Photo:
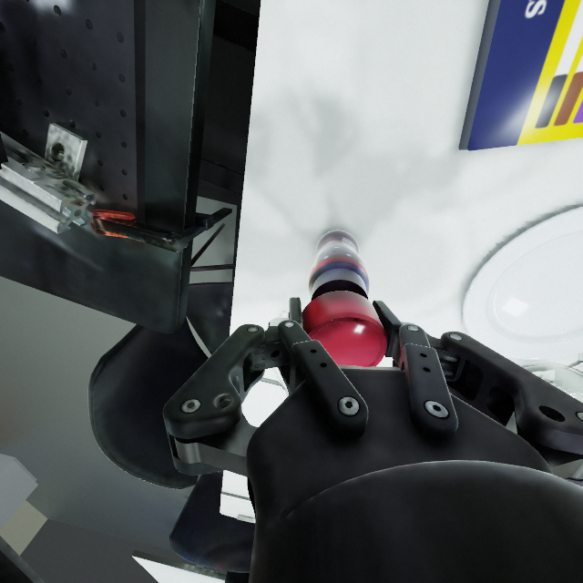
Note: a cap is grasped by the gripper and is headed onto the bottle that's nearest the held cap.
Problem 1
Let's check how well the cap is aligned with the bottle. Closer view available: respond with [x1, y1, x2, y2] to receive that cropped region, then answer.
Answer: [290, 280, 410, 400]
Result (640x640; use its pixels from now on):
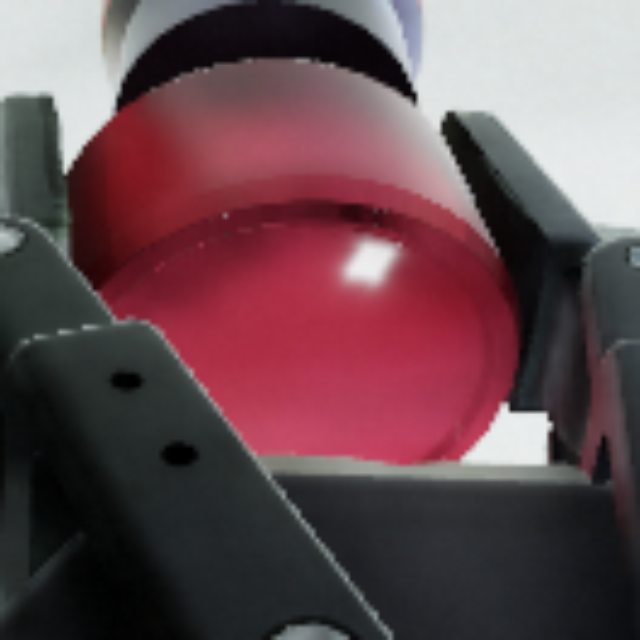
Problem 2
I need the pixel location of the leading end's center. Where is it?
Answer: [252, 229]
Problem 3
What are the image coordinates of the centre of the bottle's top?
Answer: [263, 134]
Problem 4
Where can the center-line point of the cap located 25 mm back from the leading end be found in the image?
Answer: [281, 367]
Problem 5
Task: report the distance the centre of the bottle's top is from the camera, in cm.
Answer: 17.6 cm
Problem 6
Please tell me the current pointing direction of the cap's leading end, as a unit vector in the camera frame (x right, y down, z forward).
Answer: [0.04, -0.50, 0.87]
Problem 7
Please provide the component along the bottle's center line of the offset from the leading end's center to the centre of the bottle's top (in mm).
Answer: 16.7 mm
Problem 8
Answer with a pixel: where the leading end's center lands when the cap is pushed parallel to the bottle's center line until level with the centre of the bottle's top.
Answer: [249, 153]
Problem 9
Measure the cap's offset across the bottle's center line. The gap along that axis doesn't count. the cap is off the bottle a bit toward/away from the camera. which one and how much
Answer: away, 3.2 mm
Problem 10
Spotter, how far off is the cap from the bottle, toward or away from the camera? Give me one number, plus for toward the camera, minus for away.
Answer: -3.2 mm
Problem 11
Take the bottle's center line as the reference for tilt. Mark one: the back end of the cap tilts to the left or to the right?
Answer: right
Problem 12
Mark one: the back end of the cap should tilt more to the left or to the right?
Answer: left
